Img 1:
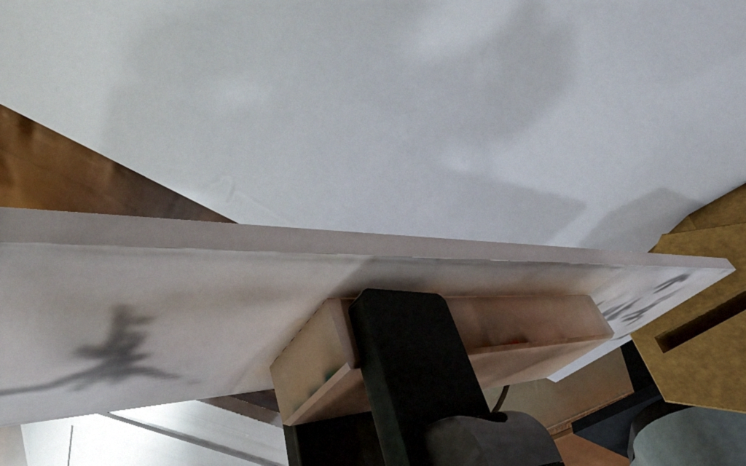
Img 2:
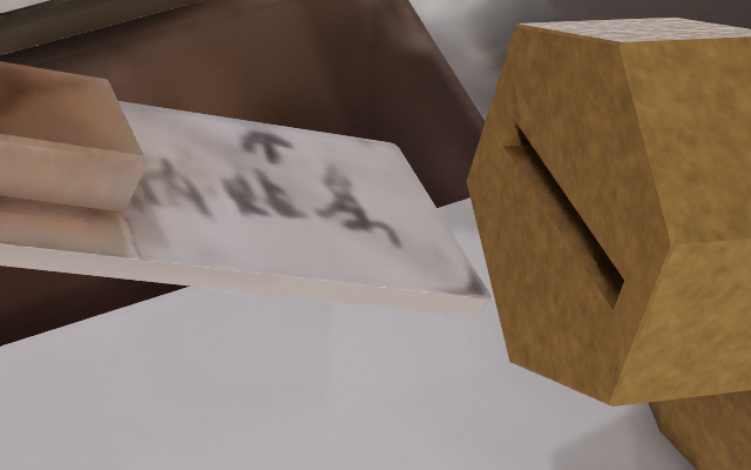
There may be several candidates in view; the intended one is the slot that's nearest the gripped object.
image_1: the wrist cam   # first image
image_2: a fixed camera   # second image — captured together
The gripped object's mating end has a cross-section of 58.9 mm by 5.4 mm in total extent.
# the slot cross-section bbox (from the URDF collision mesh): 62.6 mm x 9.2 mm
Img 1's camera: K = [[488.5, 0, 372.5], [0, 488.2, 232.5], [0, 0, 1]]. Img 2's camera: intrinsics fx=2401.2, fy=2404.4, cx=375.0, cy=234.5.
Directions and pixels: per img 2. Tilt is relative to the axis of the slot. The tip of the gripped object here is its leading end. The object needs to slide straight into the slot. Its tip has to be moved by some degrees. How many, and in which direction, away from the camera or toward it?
8 degrees, toward the camera.

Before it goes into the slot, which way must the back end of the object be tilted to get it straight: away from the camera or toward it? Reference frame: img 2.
The back end must be tilted 8° away from the camera.

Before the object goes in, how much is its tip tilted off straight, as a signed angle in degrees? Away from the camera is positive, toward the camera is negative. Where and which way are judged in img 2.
+8°

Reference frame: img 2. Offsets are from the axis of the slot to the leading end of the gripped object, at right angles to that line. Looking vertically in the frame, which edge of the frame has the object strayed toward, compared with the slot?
The bottom edge

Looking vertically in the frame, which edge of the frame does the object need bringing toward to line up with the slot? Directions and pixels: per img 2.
The top edge

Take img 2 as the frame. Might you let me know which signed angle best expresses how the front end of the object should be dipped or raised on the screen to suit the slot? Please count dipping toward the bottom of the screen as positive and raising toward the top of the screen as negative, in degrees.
-10°

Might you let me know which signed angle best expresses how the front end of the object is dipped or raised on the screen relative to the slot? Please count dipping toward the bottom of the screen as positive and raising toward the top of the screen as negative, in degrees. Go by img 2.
+10°
